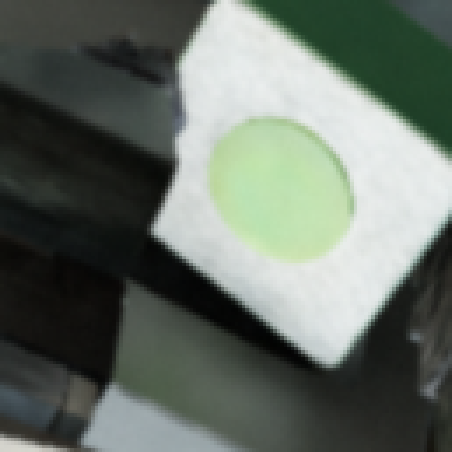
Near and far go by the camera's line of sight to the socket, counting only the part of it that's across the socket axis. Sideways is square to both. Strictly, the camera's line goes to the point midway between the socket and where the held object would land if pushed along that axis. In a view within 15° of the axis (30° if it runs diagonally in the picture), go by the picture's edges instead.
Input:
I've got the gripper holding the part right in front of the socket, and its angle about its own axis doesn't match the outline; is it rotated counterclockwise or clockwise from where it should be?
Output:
It's rotated 16° clockwise from where it should be.
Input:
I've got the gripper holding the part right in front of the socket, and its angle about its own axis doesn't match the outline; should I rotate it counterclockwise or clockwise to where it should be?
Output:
Rotate it 16° counterclockwise.
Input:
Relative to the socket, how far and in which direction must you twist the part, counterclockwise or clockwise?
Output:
Twist it 16° counterclockwise.
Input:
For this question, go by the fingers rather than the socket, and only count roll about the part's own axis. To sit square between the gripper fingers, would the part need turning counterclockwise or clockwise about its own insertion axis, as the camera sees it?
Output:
Counterclockwise
